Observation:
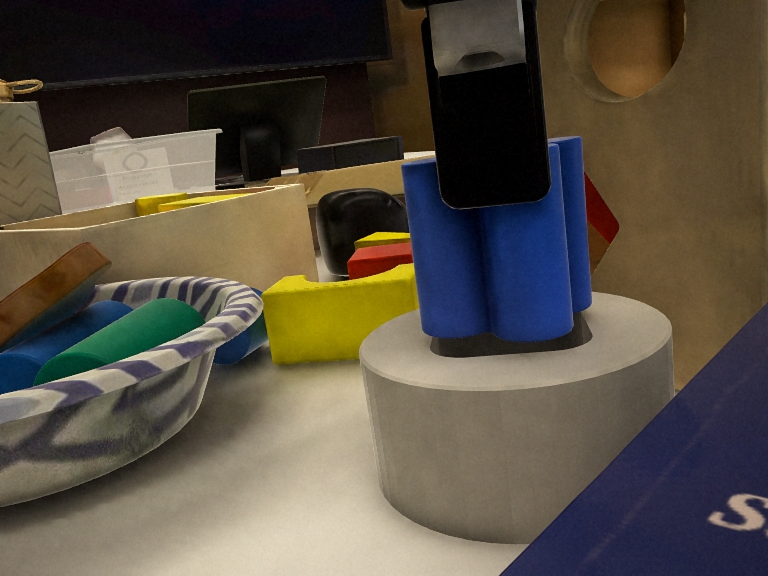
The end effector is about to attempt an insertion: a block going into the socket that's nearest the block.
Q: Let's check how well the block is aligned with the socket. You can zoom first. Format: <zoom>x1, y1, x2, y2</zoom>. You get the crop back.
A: <zoom>370, 180, 650, 460</zoom>
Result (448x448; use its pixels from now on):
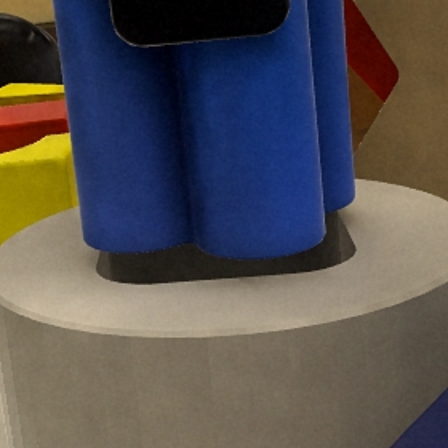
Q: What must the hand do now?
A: Roll the block 22 deg counterclockwise, as seen from its top. Then guide it straight in.
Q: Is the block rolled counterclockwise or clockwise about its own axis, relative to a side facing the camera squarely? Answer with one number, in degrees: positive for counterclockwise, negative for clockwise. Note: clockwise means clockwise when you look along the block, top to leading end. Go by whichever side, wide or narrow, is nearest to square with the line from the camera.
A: -22
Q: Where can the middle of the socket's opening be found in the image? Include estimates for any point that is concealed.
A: (221, 238)
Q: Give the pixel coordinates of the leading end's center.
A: (220, 217)
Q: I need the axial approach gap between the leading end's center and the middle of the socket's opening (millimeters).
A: 3 mm
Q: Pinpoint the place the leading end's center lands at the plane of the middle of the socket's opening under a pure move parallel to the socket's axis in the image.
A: (223, 237)
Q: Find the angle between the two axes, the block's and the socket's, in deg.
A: 1 deg
